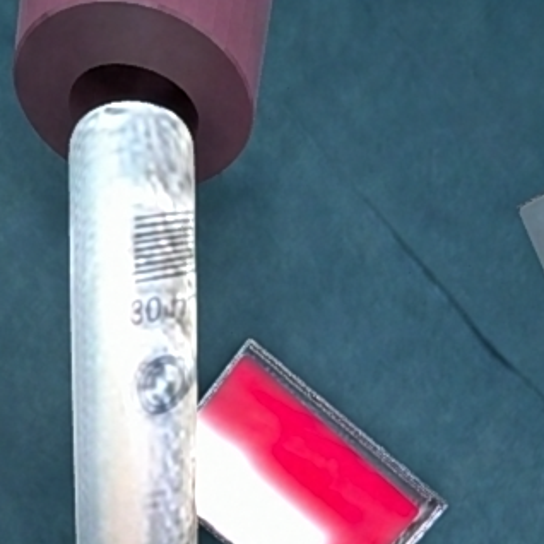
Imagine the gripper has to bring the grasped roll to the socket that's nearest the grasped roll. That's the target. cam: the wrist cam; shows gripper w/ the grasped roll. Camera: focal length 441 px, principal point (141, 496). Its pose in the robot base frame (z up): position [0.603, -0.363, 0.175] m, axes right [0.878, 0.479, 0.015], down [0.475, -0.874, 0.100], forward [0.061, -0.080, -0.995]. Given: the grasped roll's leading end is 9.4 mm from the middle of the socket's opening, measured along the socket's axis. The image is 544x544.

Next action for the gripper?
Swing the grasped roll's tail end 9 deg to the left, pivoting on its leading end. Move the grasped roll 4 mm further from the camera. Then slide it straight in.
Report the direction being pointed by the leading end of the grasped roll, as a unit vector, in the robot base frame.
[-0.49, 0.87, 0.00]
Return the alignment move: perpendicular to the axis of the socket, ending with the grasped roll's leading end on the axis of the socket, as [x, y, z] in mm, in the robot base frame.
[-0.5, -0.2, -3.8]
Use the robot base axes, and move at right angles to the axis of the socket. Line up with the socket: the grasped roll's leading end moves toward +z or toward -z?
-z
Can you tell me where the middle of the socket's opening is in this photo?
(134, 119)
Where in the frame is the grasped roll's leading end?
(131, 145)
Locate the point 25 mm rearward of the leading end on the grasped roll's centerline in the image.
(132, 236)
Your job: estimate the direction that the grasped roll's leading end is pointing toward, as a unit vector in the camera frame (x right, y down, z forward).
[-0.01, -1.00, -0.10]
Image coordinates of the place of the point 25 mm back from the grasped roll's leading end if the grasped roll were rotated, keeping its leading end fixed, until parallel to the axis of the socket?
(119, 236)
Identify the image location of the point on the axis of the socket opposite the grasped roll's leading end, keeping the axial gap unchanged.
(129, 153)
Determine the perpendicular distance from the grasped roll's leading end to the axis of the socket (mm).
4 mm
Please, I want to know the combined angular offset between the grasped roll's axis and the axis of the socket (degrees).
9 deg
